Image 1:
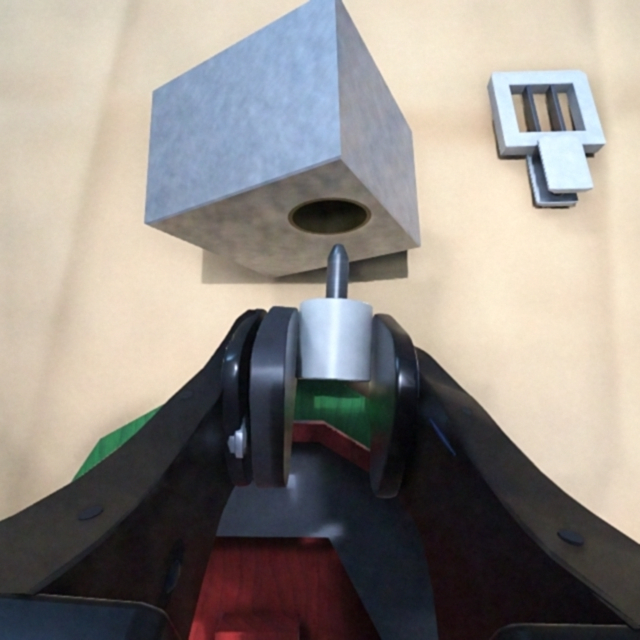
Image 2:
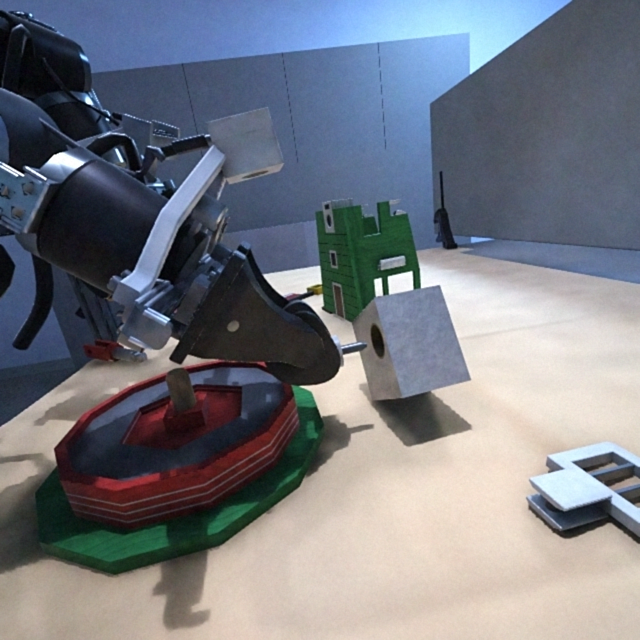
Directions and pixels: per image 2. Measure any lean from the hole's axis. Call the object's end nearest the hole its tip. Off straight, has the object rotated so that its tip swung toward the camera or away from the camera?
Toward the camera
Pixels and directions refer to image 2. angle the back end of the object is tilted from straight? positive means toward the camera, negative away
-5°
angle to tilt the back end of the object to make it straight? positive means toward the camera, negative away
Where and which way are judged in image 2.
+5°
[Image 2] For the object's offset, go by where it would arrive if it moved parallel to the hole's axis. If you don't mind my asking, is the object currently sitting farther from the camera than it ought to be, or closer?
closer
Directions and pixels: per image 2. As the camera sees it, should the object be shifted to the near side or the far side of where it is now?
the far side
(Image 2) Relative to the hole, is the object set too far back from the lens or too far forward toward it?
Too far forward toward the lens, 2.2 mm.
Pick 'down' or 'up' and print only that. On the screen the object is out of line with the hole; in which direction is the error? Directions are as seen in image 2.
down
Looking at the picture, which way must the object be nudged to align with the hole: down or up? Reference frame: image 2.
Up
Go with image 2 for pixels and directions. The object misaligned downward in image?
Yes
